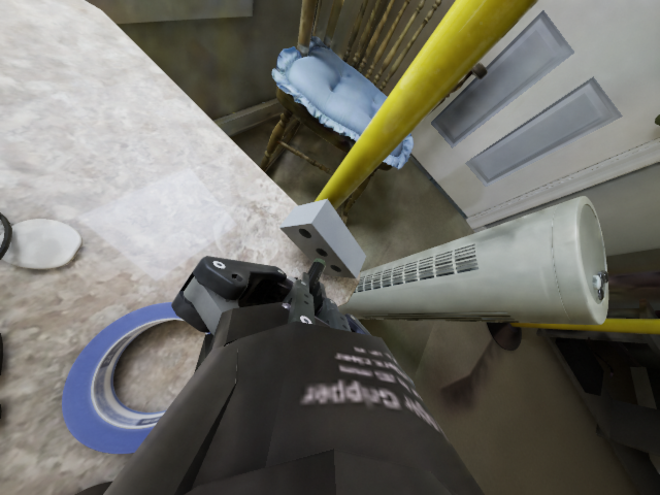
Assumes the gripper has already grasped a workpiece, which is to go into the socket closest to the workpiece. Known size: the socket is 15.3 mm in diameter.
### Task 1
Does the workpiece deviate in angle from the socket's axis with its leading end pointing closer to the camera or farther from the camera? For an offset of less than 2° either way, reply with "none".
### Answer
farther

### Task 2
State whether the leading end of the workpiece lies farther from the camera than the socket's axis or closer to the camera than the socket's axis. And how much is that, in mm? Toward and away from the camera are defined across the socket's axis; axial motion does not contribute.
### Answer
Hard to tell from this view: probably between 9.0 mm closer and 3.0 mm farther. I'd look again from closer, or from another side.

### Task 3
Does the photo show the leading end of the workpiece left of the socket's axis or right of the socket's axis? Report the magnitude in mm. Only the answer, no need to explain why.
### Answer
right, 4.1 mm

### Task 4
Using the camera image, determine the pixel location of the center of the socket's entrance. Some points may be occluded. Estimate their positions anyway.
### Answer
(321, 252)

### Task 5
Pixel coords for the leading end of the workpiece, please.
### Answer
(320, 261)

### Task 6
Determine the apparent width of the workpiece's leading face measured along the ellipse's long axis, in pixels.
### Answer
13 px

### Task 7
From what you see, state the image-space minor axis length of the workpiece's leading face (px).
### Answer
8 px

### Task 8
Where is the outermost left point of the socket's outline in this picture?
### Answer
(315, 249)

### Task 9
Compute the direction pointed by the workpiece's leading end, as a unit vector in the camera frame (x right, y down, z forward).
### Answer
[0.32, -0.65, 0.69]

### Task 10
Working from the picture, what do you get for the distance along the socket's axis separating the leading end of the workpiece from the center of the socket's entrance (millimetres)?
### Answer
14.1 mm

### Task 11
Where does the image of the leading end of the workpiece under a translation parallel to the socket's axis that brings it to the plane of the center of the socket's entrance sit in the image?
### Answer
(326, 251)
